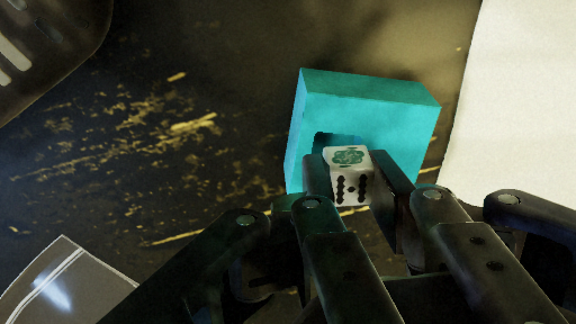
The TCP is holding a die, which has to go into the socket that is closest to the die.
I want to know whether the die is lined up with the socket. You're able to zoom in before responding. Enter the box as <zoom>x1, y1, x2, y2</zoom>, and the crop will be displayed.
<zoom>280, 90, 400, 210</zoom>
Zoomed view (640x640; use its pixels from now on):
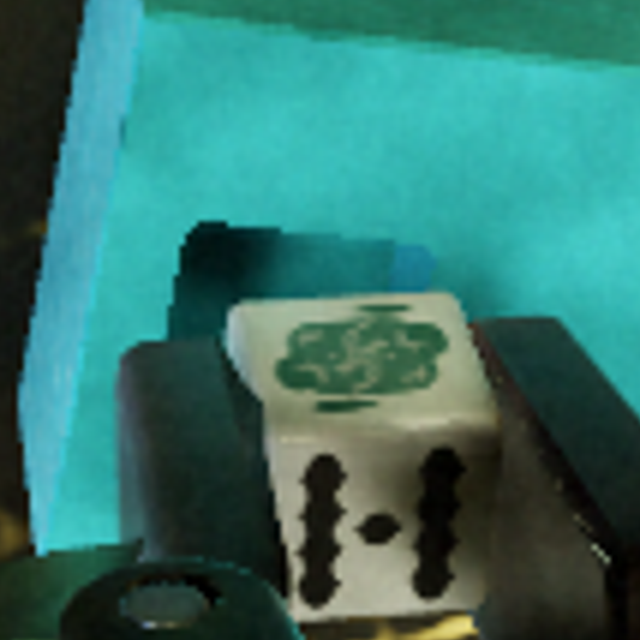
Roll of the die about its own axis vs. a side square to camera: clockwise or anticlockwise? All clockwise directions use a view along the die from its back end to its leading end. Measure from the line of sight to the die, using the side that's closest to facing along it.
Clockwise
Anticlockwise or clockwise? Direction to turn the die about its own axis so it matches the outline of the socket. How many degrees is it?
Clockwise, 9°
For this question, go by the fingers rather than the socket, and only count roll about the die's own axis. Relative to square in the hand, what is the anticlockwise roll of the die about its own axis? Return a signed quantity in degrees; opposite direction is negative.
-1
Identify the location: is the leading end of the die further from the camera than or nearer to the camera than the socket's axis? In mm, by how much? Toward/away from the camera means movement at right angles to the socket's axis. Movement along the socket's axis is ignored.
Further, 2.5 mm
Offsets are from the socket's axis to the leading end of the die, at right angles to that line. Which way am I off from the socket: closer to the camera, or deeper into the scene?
Deeper into the scene.
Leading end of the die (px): [335, 385]
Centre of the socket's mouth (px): [289, 344]
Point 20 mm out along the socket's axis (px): [337, 504]
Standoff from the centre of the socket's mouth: 3.0 mm
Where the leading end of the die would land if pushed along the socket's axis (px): [328, 363]
